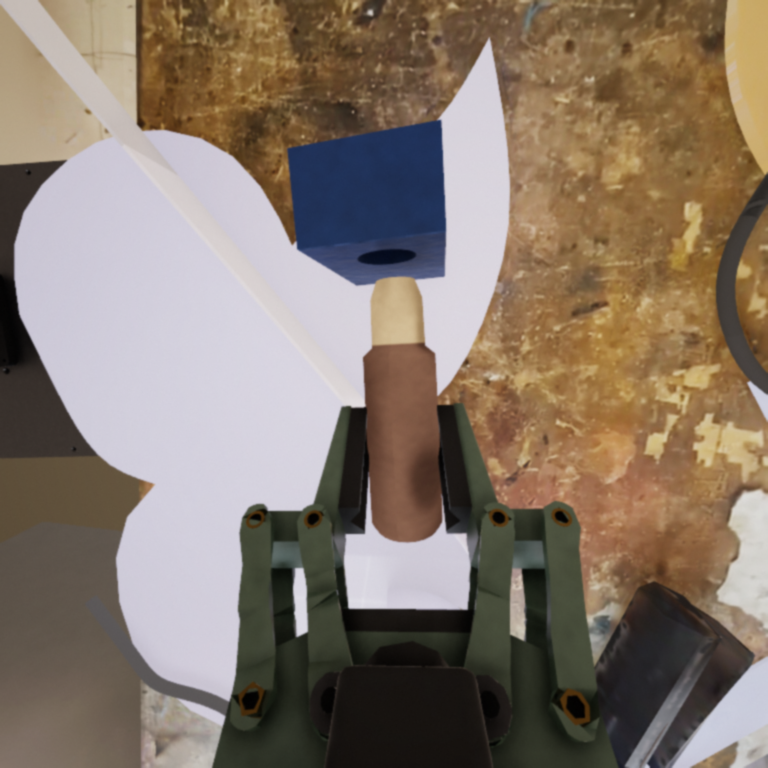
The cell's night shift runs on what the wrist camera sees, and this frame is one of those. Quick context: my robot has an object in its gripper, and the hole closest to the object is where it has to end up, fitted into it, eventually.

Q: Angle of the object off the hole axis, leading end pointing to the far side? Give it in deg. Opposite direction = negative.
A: 1
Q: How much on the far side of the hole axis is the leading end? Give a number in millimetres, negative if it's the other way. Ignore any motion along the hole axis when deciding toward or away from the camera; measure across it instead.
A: -8.6
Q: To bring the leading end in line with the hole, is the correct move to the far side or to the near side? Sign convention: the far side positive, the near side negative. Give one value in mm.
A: 8.6
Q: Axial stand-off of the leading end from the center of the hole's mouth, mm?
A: 11.7 mm
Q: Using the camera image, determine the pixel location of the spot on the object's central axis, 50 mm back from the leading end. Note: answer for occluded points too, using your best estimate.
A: (400, 387)
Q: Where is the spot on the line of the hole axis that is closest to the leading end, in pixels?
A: (388, 282)
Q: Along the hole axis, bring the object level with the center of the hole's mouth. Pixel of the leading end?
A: (393, 252)
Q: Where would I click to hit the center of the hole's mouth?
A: (386, 257)
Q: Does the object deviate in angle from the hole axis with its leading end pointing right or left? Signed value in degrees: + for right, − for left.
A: 1
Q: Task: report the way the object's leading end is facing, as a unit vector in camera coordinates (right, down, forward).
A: [-0.06, -0.99, -0.10]
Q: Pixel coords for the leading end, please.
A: (395, 278)
